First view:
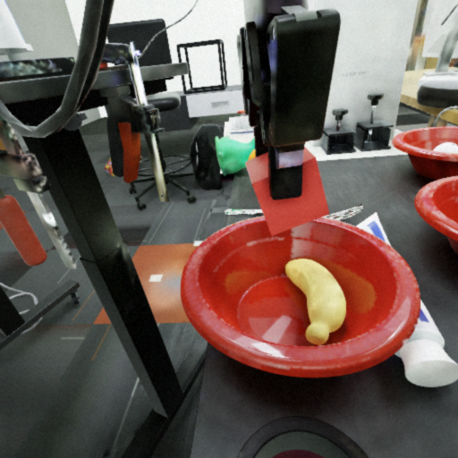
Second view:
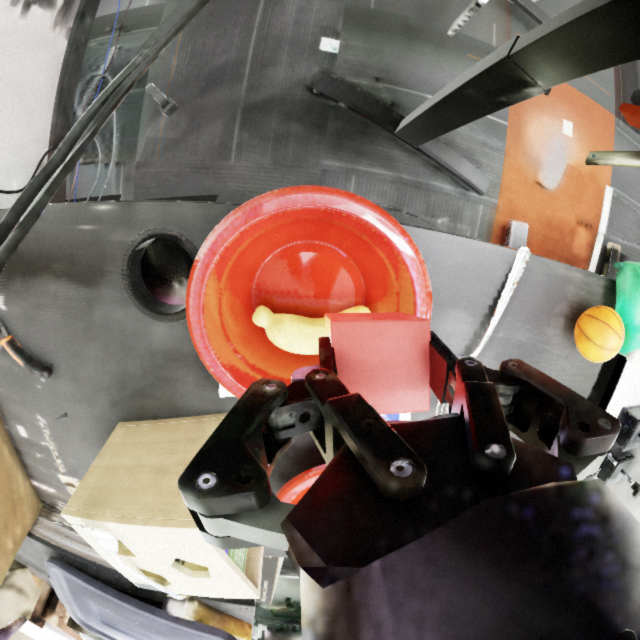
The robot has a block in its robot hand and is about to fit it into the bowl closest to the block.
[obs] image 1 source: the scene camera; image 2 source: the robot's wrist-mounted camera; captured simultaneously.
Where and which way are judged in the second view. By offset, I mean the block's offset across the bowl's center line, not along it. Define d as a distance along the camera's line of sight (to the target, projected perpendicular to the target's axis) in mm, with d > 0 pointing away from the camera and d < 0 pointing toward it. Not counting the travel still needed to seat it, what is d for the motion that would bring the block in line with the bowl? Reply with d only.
-15.9
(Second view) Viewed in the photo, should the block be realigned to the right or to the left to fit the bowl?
Left
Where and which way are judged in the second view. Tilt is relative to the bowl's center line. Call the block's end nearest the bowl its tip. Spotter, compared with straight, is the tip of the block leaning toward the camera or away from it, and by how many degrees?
Away from the camera, 14.8°
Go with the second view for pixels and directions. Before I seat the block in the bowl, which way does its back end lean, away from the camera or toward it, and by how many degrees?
Toward the camera, by 14.8 degrees.
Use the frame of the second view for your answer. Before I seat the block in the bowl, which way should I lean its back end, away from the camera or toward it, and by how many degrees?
Away from the camera, by 14.8 degrees.
